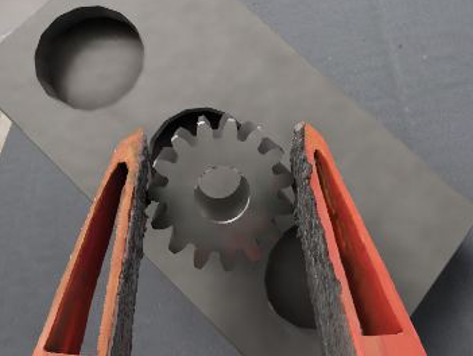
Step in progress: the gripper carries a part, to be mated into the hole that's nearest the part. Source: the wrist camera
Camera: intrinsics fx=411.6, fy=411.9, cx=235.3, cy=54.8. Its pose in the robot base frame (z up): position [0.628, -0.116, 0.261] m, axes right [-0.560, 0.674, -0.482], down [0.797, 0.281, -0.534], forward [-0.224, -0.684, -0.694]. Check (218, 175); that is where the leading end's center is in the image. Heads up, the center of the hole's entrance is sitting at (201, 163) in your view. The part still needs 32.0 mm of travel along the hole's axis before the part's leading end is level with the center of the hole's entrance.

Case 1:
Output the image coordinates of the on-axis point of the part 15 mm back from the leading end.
(220, 185)

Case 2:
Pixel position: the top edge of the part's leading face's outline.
(219, 113)

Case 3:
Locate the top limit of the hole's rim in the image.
(202, 107)

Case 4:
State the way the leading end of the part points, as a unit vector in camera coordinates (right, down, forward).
[-0.08, 0.08, 0.99]

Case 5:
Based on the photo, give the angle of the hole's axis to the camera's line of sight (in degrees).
2

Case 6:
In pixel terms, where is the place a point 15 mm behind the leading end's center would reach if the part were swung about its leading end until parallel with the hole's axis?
(220, 178)

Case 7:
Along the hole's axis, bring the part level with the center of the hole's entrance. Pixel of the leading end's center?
(217, 171)

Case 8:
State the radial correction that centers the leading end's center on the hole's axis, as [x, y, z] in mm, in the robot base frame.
[1.1, -5.5, 4.6]

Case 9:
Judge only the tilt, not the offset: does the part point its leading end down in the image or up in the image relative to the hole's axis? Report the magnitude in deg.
9° up

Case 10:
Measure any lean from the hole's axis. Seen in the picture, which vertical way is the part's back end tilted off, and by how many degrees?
Down, 9°

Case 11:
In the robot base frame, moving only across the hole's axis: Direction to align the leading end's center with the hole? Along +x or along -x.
+x

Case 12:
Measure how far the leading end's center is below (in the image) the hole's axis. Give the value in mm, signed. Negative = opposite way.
+3.1

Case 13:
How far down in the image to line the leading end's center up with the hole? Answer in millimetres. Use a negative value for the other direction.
-3.1

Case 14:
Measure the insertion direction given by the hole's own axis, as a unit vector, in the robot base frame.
[0.00, -0.64, -0.77]

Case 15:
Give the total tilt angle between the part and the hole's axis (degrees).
9
